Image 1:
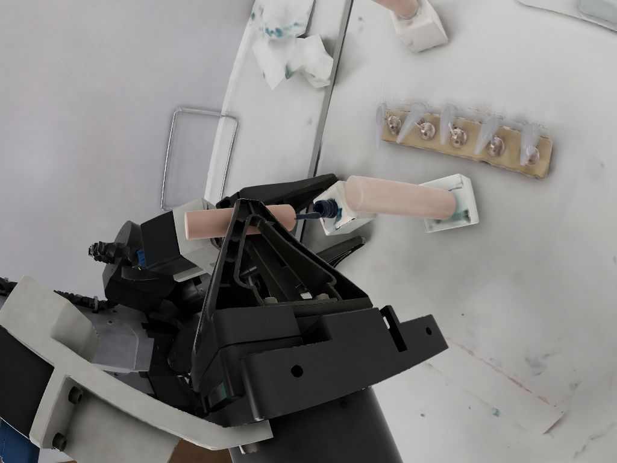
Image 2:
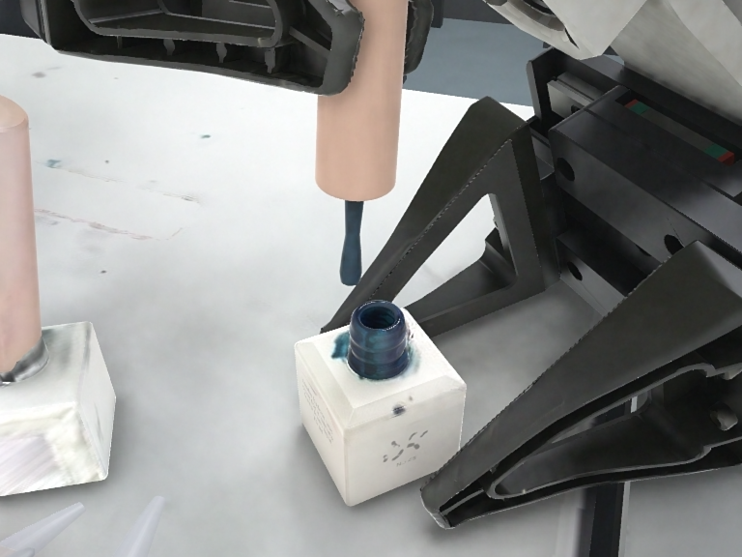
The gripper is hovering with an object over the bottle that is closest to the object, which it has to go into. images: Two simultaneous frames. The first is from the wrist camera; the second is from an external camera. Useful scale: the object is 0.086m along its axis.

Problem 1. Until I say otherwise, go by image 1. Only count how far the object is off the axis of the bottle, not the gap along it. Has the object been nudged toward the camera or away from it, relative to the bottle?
Toward it
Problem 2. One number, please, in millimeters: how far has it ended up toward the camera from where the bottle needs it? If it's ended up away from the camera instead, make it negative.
+6 mm
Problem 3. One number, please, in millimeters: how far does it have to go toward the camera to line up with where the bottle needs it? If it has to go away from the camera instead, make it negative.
-6 mm
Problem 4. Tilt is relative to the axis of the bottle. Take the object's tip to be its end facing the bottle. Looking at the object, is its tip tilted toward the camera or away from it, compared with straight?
toward
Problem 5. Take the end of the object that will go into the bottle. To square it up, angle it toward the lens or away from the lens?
Away from the lens
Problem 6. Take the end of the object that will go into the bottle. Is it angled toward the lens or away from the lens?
Toward the lens
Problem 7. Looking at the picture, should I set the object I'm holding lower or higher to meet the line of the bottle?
higher
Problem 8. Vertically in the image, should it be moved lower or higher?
Higher
